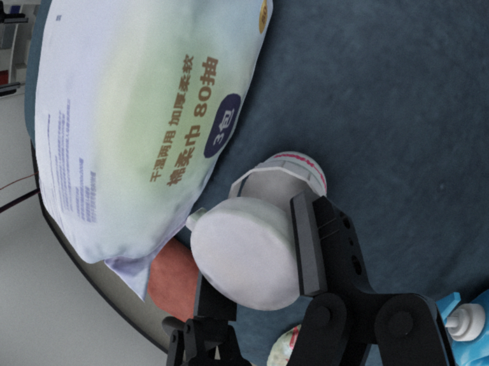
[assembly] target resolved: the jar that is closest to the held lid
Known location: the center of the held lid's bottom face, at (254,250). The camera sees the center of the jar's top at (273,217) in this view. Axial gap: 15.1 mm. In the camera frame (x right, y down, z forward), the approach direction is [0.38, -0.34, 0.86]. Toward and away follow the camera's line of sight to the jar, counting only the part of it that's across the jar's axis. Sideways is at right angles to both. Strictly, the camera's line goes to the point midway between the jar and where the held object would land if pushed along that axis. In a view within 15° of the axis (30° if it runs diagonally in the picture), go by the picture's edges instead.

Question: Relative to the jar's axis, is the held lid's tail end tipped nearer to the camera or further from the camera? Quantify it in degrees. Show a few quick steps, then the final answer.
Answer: Leading end at (254,250)
10 mm back along its center line: (244,263)
If it were straight, that would be at (246,264)
The difference has a component of 0.9 px further from the camera
At about 1.61 px/mm, that's 0.9 / 1.61 = 0.6 mm
Its tail end leans asin(0.6 / 10) = 3° that way, so its leading end points nearer to the camera
So: further, 3°
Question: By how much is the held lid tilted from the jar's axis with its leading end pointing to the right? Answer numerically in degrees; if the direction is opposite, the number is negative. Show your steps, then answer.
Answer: Leading end at (254,250)
10 mm back along its center line: (244,263)
If it were straight, that would be at (246,264)
The difference has a component of 2.3 px to the left
At about 2.4 px/mm, that's 2.3 / 2.4 = 1.0 mm
Its tail end leans asin(1.0 / 10) = 6° that way, so its leading end points to the right
So: +6
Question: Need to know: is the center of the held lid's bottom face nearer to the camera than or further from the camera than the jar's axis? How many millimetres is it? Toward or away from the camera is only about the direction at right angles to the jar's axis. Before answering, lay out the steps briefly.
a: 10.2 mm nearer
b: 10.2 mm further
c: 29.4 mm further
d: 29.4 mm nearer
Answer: Leading end at (254,250), jar at (273,217)
Gap along the axis ≈ 15.1 mm
Pushed straight on, it lands at (265,232)
Its miss has a component of 17.0 px further from the camera
Scale that way ≈ 1.66 px/mm
Offset = 17.0 / 1.66 = 10.2 mm
So: b
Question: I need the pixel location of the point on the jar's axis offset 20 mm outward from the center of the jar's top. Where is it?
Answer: (260,241)
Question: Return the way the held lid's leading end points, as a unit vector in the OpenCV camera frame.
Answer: [0.48, -0.34, 0.81]
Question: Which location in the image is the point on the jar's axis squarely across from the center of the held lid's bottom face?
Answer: (263,234)
